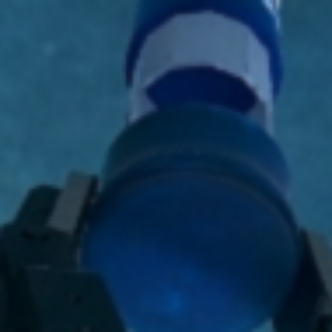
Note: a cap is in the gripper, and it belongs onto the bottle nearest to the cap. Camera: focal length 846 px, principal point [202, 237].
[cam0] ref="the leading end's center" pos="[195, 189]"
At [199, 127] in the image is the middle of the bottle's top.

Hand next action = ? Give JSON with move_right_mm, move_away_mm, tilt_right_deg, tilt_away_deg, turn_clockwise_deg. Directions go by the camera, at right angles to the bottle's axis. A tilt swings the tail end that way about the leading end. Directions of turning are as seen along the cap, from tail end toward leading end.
{"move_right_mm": 0.1, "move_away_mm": -3.1, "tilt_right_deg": 0, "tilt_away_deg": 6, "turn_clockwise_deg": 0}
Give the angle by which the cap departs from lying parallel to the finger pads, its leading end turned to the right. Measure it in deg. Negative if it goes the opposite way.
0
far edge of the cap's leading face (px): [189, 266]
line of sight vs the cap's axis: 30°
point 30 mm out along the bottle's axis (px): [195, 194]
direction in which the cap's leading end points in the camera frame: [0.03, -0.54, 0.84]
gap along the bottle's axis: 24 mm
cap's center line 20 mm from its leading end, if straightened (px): [191, 240]
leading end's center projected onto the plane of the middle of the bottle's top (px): [198, 137]
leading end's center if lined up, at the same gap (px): [196, 178]
